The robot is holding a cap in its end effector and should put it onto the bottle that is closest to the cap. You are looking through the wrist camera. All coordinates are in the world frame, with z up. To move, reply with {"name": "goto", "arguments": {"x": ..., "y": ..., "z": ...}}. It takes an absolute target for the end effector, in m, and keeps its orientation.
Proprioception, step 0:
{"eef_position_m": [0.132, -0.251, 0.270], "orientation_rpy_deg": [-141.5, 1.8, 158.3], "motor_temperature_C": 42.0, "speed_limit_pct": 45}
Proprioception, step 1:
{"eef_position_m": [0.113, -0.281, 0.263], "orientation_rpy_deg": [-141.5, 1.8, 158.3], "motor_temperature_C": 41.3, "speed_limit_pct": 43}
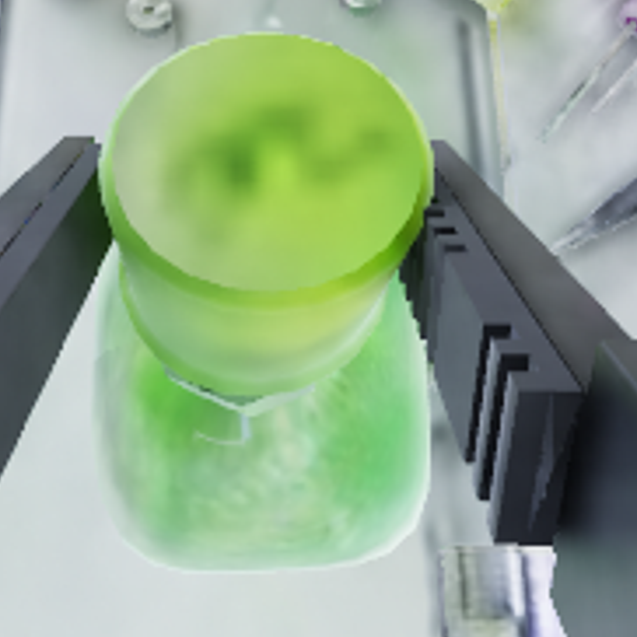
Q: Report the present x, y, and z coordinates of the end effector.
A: [0.113, -0.281, 0.263]
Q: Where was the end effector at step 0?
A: [0.132, -0.251, 0.270]
